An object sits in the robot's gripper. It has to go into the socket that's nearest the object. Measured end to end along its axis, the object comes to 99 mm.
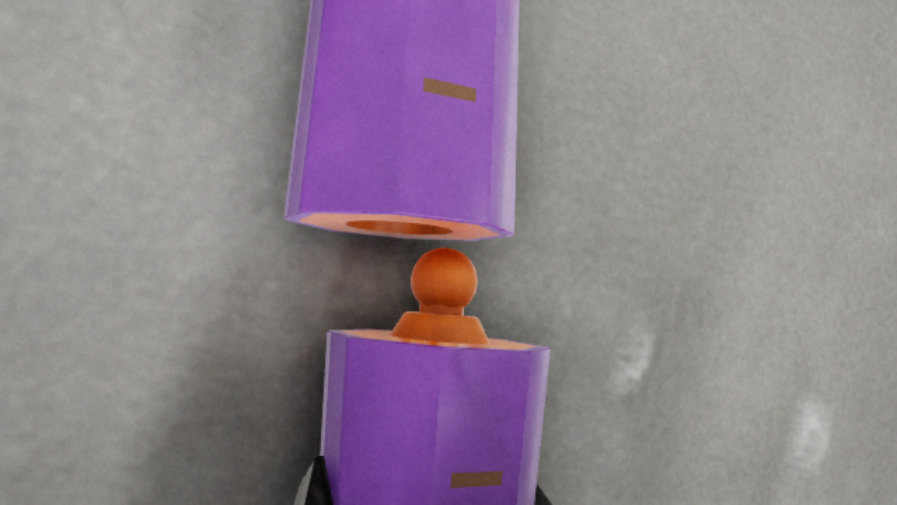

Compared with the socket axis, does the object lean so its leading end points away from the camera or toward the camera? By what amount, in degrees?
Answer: Away, 1°

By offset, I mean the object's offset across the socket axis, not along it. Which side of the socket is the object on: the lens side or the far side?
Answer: the far side

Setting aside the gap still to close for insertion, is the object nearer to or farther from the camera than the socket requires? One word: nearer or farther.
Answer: farther

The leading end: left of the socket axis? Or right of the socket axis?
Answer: Right

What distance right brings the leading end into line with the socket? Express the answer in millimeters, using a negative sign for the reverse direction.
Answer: -8

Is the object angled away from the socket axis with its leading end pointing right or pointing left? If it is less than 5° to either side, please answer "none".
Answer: none

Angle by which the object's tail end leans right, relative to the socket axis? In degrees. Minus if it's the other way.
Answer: -1

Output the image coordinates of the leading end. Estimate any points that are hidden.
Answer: (446, 248)

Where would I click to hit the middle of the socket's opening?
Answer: (399, 227)

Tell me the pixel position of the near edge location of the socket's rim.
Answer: (398, 221)

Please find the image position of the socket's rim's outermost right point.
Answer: (452, 231)

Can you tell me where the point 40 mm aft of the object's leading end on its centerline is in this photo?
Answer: (427, 494)

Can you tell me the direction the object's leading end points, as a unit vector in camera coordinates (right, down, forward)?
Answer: [0.08, -0.99, 0.08]

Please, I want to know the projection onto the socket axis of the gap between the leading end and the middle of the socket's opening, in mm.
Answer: 2 mm

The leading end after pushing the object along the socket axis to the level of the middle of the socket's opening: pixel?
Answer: (447, 233)

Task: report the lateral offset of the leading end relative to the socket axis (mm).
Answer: 9 mm
